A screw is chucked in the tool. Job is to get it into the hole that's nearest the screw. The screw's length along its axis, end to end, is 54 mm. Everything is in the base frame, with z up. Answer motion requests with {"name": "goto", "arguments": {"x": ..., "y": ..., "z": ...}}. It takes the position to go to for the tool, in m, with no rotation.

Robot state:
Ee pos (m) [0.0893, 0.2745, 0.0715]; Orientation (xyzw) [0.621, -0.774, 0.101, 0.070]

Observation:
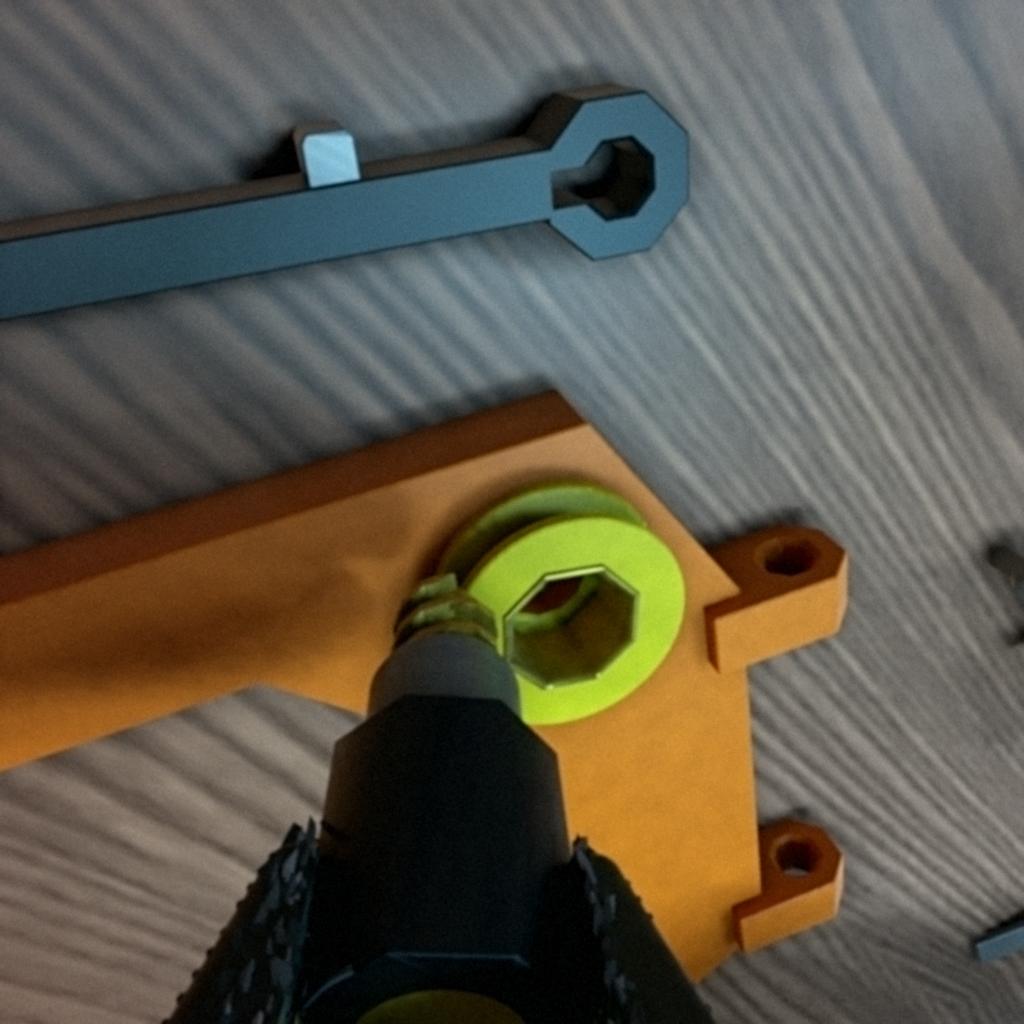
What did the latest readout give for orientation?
[0.621, -0.774, 0.101, 0.070]
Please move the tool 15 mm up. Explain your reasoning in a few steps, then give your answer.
Now at [0.0893, 0.2745, 0.0715]
Move by [0.0000, 0.0000, 0.0150]
x: 0.0893 + 0.0000 = 0.0893
y: 0.2745 + 0.0000 = 0.2745
z: 0.0715 + 0.0150 = 0.0865
So: {"name": "goto", "arguments": {"x": 0.0893, "y": 0.2745, "z": 0.0865}}
